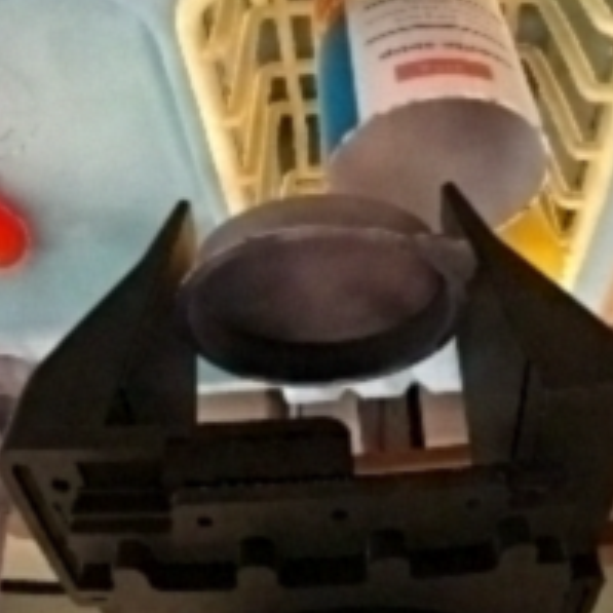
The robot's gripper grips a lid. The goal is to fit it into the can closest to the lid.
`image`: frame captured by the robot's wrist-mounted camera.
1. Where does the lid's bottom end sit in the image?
(319, 277)
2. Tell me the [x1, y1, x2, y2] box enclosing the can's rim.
[328, 96, 547, 246]
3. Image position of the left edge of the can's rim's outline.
(327, 192)
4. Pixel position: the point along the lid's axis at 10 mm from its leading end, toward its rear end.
(321, 314)
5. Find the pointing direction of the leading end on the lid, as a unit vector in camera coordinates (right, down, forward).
[-0.06, -0.83, 0.55]
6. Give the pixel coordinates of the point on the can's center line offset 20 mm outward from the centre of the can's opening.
(449, 238)
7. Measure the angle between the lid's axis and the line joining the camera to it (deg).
55°
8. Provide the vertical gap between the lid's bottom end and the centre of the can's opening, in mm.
33.3 mm
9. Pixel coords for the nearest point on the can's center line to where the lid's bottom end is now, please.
(457, 282)
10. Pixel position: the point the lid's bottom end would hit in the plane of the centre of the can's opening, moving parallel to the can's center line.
(314, 172)
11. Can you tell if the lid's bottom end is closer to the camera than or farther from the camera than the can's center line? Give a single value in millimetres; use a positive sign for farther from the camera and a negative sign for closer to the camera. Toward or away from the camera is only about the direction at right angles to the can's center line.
-8.6
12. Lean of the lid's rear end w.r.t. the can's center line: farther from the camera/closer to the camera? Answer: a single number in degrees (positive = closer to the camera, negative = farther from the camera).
0
